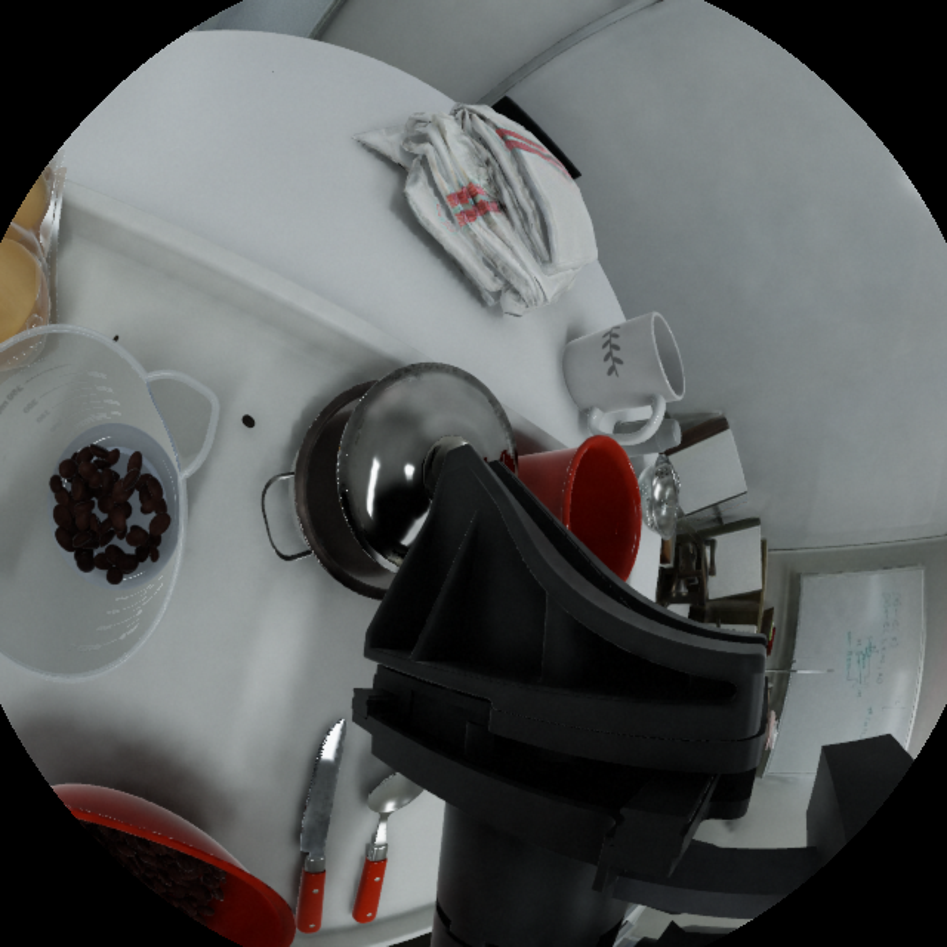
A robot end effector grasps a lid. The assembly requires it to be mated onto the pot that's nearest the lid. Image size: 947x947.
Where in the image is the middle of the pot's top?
[405, 488]
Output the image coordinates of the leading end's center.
[442, 472]
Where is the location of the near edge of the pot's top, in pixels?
[294, 505]
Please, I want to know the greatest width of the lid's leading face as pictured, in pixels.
217
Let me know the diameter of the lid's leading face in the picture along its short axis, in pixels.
180
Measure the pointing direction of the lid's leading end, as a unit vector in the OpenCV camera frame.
[-0.65, -0.03, 0.76]
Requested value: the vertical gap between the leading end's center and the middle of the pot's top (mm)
14.9
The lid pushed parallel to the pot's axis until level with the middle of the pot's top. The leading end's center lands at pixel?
[422, 475]
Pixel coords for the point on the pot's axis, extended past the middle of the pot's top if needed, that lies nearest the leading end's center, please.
[424, 486]
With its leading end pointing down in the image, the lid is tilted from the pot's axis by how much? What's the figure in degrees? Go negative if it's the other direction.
-7
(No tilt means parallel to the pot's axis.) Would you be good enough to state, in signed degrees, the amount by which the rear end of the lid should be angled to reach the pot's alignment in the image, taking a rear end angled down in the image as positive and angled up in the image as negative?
-7°
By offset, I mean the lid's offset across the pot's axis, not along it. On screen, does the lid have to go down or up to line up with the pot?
Down
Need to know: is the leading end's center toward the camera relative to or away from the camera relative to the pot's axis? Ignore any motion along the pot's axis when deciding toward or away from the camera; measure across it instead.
Away
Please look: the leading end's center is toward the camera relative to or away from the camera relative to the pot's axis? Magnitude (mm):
9.8 mm away
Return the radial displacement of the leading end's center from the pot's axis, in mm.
11.0
